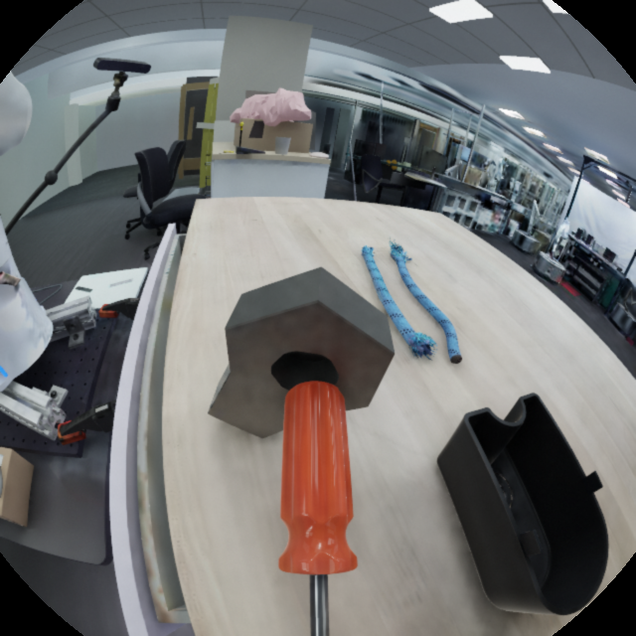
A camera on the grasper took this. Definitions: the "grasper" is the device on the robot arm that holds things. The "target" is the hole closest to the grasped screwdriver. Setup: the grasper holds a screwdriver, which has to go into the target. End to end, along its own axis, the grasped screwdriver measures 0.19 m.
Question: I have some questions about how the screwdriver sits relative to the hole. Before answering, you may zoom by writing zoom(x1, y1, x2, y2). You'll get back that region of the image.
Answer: zoom(120, 240, 460, 580)
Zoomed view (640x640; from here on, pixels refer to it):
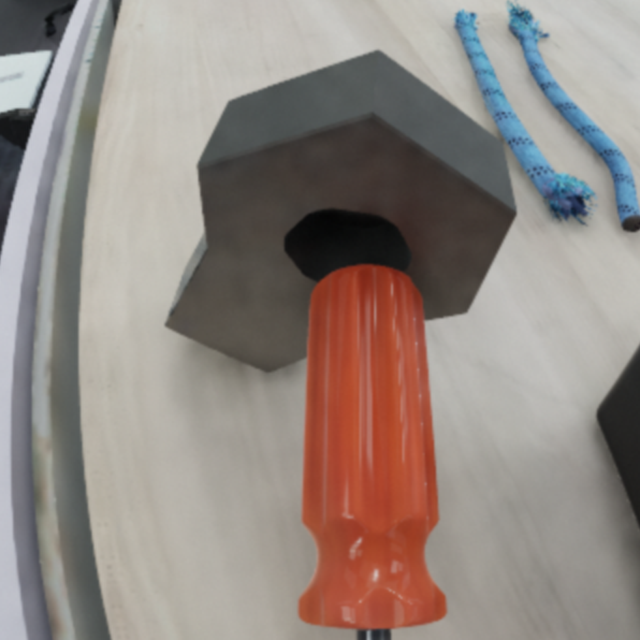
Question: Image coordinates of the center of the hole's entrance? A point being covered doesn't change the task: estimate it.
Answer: (347,252)
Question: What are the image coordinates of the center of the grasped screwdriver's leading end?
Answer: (366,286)
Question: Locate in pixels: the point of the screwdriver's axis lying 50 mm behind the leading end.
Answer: (369,471)
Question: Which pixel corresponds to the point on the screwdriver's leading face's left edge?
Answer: (317,285)
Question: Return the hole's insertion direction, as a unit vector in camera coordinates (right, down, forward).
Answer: [0.06, -0.62, 0.78]
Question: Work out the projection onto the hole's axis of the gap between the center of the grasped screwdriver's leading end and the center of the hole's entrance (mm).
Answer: 4.1 mm
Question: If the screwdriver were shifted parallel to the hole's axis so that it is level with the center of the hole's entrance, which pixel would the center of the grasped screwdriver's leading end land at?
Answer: (367,274)
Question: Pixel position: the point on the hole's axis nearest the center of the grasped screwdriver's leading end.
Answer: (345,265)
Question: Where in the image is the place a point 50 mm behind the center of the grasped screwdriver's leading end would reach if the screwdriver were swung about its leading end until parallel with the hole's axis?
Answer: (350,467)
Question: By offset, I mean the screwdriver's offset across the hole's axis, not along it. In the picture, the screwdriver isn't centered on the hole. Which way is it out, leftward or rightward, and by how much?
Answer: Rightward, 5.9 mm
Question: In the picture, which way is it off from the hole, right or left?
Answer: right
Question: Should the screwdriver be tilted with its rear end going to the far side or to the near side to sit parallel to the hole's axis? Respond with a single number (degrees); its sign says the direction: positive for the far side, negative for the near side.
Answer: -4
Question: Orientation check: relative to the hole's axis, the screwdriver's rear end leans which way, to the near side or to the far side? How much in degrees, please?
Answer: far side, 4 degrees
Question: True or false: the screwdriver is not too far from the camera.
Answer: False
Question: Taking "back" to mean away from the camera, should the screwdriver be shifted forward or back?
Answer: forward
